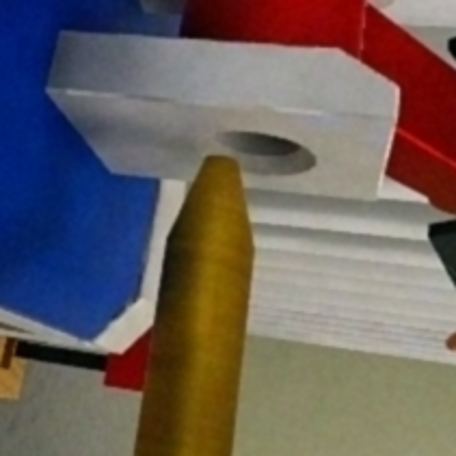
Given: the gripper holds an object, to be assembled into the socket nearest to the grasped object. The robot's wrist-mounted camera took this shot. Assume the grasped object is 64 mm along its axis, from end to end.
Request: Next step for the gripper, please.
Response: Tilt the object's back end 2.5° left, pivoting on its leading end. Shift the object 3 mm right. Then guide it straight in.
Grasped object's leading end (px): x=221, y=161
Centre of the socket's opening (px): x=255, y=153
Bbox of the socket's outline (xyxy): [202, 132, 309, 171]
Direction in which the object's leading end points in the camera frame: [0.14, -0.93, 0.33]
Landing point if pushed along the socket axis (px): x=224, y=146
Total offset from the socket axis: 3 mm
